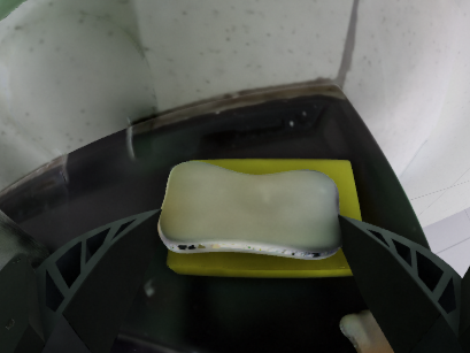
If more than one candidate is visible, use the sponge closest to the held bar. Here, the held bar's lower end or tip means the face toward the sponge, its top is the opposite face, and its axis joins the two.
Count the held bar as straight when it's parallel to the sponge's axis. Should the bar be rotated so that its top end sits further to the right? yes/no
no
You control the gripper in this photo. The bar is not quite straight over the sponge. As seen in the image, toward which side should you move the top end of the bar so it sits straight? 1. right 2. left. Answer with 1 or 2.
2
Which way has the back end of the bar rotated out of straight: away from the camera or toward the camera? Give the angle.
Away from the camera, 4°
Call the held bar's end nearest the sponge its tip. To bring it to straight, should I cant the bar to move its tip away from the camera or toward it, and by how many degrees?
Tip away from the camera, 4°
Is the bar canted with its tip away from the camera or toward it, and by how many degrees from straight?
Tip toward the camera, 4°
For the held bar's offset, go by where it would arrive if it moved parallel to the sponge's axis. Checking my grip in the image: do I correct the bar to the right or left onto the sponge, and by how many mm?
Right, 7 mm
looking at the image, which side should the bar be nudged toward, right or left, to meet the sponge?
right
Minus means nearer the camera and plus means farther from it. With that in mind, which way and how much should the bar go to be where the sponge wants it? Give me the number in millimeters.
+9 mm
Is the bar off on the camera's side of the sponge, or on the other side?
the camera's side
